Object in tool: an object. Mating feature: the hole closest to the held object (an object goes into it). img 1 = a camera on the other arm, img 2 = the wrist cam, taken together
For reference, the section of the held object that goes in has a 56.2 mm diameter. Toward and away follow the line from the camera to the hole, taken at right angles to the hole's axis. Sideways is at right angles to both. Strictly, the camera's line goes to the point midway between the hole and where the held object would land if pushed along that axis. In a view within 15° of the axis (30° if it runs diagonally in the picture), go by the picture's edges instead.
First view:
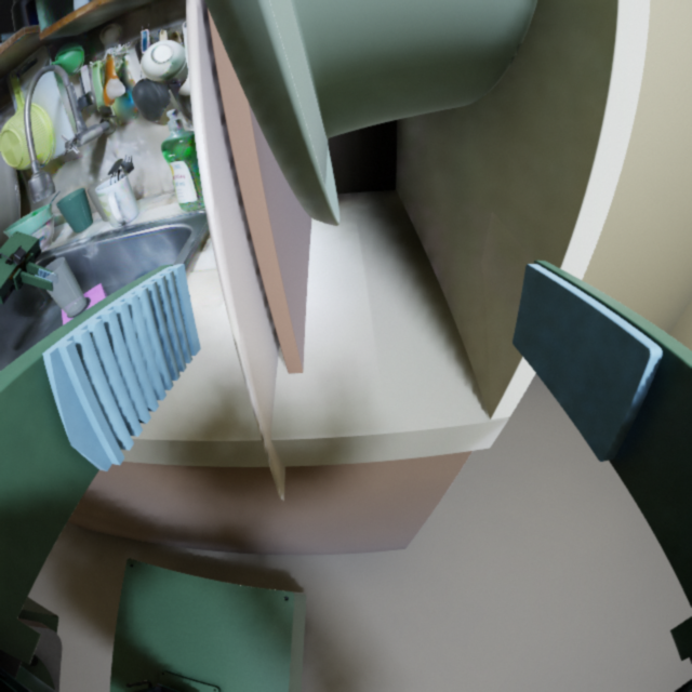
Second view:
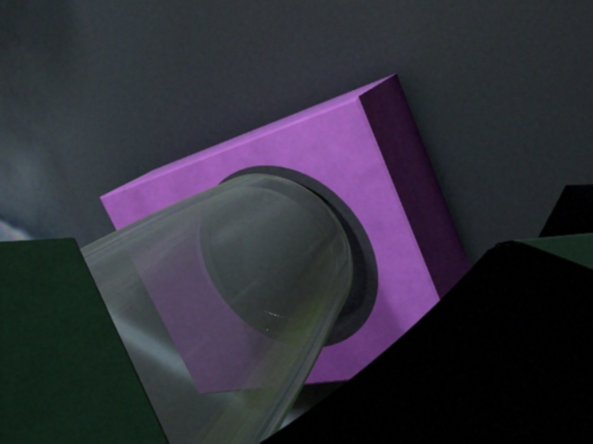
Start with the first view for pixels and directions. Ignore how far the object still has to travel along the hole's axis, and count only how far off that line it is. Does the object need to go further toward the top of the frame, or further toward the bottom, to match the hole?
Further toward the top

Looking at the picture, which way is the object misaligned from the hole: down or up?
Down

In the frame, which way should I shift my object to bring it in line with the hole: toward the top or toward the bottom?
top

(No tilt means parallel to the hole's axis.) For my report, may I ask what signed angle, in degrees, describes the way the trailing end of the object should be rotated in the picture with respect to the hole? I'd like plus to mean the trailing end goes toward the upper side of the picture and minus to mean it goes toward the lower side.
+2°

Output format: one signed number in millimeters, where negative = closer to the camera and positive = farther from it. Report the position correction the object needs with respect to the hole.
4.7

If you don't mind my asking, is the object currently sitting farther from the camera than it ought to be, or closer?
closer

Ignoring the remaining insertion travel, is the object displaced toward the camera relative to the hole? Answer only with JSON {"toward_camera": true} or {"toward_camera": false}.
{"toward_camera": true}
